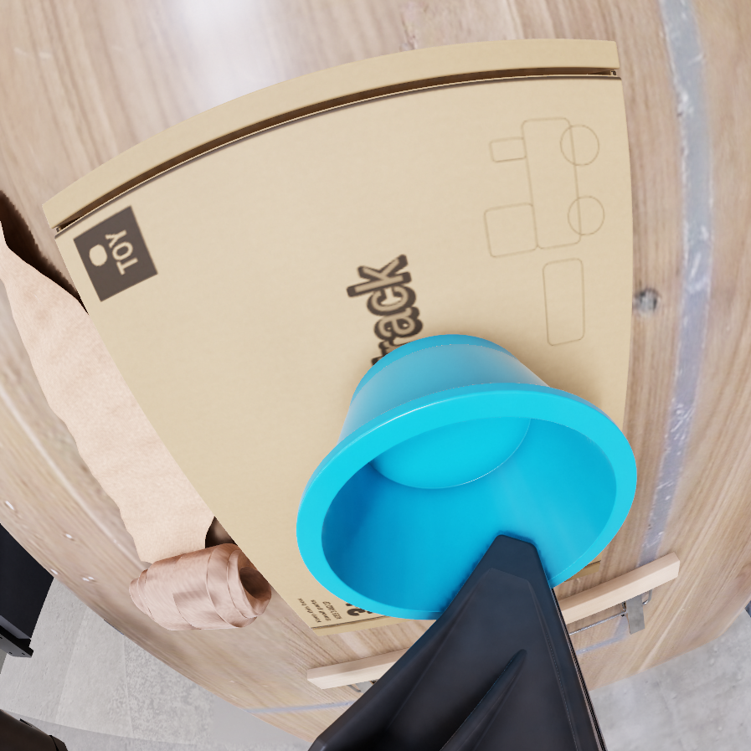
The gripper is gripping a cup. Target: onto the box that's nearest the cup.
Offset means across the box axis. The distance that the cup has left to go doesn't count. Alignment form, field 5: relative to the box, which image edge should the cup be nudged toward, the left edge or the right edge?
Left edge
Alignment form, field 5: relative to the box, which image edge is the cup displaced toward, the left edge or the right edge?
Right edge
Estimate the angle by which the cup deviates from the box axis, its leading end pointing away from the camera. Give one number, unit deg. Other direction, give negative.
-1
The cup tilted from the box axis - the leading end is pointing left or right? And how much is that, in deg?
0°
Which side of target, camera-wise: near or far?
Near.
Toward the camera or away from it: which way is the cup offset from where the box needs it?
Toward
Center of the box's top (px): (408, 453)
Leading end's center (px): (444, 420)
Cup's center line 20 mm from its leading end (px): (457, 468)
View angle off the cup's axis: 39°
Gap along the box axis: 1 mm
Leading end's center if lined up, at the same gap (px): (408, 456)
